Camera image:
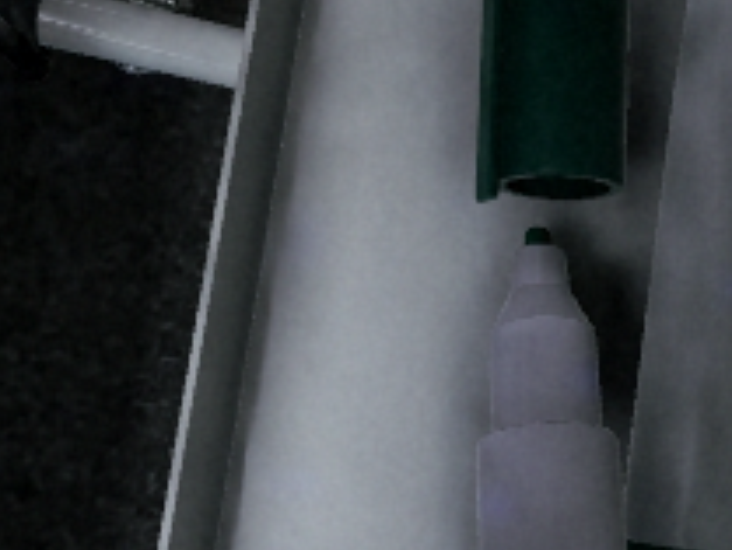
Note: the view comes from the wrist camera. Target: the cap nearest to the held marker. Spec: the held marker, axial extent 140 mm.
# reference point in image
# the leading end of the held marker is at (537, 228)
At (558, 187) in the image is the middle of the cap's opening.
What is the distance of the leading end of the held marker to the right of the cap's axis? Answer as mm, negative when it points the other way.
-2.6
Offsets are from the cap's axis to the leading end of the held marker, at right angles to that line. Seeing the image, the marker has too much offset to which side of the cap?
The left
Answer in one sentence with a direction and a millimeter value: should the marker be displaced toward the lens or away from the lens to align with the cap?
It should be displaced 4.4 mm toward the lens.
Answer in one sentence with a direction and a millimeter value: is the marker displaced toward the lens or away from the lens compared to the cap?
It is displaced 4.4 mm away from the lens.
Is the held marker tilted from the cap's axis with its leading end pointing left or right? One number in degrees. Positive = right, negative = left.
-4
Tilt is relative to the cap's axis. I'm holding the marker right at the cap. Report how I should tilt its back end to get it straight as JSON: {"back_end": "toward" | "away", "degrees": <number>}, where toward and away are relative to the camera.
{"back_end": "away", "degrees": 19}
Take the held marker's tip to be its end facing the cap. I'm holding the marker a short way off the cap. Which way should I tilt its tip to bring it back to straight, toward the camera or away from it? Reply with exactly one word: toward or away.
toward
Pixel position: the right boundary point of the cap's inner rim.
(611, 189)
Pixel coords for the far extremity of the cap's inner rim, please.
(557, 198)
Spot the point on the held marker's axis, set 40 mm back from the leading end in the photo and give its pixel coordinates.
(551, 523)
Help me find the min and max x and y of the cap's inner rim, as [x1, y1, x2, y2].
[505, 176, 611, 198]
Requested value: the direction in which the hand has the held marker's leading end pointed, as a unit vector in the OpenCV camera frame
[-0.05, -0.91, 0.40]
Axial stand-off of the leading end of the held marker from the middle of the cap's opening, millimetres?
4.7 mm
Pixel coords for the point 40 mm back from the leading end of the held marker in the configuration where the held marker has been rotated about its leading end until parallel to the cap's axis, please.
(527, 530)
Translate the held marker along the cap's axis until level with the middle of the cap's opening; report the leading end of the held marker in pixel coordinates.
(538, 194)
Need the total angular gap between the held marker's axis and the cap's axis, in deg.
19 degrees
